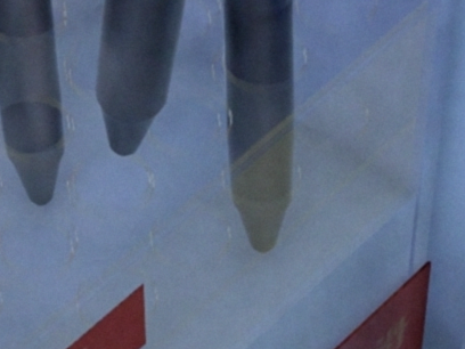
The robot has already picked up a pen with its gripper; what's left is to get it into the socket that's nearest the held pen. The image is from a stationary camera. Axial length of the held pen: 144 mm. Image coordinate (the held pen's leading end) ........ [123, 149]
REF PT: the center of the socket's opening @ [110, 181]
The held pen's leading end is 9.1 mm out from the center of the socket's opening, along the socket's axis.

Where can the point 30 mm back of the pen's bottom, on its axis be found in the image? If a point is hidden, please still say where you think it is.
[142, 15]
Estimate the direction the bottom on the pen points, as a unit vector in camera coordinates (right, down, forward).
[0.00, 0.59, 0.81]
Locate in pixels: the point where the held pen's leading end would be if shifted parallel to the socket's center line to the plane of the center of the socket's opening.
[124, 189]
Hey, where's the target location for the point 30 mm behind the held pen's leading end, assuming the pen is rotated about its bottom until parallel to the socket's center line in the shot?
[119, 3]
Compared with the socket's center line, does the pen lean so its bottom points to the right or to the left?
Left
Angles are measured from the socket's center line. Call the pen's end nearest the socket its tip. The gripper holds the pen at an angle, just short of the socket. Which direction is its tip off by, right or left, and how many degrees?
Left, 6 degrees
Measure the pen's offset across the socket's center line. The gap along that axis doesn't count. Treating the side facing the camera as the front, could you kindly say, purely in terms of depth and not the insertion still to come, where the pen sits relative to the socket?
In front of it
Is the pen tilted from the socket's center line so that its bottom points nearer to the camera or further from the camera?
Further
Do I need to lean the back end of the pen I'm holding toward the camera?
No.
